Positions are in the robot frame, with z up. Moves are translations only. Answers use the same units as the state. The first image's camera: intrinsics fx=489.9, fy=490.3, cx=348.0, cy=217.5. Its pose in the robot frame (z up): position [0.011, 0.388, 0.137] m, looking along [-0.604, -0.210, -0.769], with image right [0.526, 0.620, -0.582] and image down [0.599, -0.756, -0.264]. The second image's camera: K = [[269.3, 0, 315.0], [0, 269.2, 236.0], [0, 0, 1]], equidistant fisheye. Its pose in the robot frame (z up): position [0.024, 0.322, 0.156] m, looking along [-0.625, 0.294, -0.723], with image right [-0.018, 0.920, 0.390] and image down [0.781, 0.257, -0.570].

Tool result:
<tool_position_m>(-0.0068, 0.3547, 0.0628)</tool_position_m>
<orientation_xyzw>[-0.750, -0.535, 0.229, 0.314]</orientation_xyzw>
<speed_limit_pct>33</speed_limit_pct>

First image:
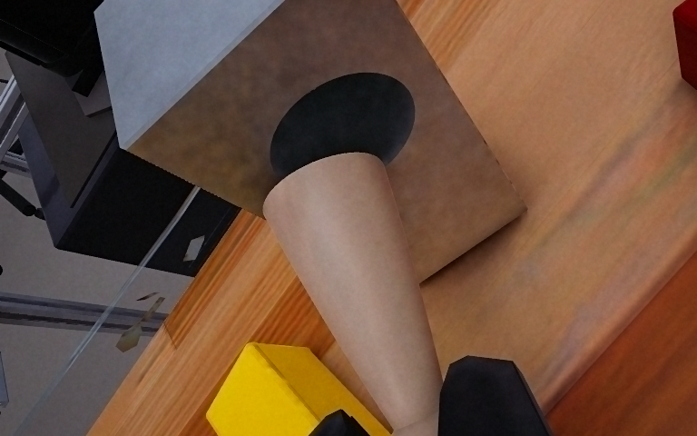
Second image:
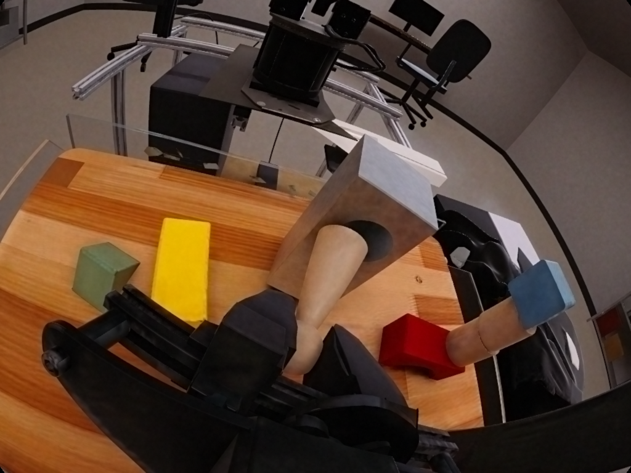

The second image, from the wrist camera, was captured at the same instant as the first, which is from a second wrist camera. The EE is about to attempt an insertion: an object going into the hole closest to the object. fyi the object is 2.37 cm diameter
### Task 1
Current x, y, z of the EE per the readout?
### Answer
(-0.0068, 0.3547, 0.0628)
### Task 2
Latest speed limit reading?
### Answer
33%
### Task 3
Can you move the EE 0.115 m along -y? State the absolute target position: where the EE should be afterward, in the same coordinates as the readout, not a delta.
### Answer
(-0.0068, 0.2397, 0.0628)
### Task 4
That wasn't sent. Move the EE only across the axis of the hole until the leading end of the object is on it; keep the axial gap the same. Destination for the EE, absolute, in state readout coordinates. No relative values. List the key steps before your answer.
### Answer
Now at (-0.0068, 0.3547, 0.0628)
Move by (0.0019, 0.0090, 0.0022)
x: -0.0068 + 0.0019 = -0.0049
y: 0.3547 + 0.0090 = 0.3637
z: 0.0628 + 0.0022 = 0.0650
Final answer: (-0.0049, 0.3637, 0.0650)
